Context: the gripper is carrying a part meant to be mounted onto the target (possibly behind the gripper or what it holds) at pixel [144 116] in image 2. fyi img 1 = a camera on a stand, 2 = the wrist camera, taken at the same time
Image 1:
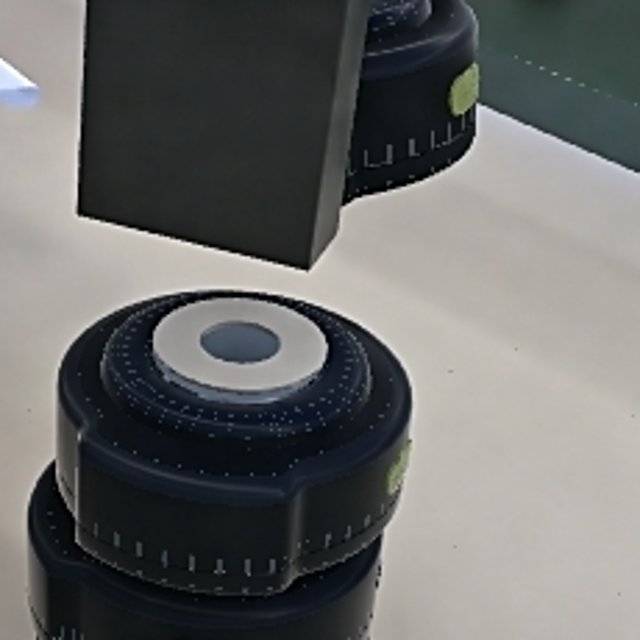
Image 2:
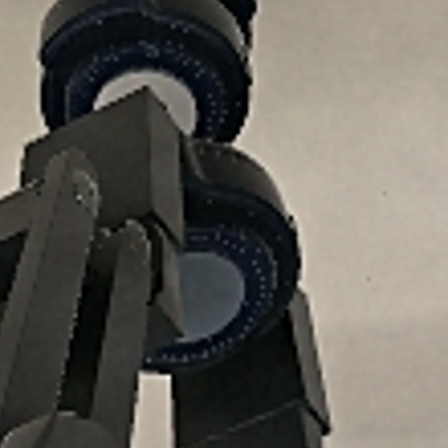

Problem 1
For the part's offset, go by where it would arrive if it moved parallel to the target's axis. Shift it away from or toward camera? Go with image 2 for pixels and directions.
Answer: Toward
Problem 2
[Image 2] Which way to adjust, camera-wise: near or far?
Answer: Near.
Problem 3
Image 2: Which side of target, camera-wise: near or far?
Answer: Far.
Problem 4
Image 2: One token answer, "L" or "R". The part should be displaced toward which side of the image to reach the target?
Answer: L
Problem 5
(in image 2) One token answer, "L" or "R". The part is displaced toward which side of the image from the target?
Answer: R
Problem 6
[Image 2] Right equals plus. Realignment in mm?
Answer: -2.7 mm
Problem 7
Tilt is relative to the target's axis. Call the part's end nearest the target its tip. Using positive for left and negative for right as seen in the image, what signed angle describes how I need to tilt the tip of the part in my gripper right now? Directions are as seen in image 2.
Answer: -8°
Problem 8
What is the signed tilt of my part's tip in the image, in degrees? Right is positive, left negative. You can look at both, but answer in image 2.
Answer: -8°
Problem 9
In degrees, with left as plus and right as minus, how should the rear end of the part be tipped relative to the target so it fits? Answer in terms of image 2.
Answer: +8°
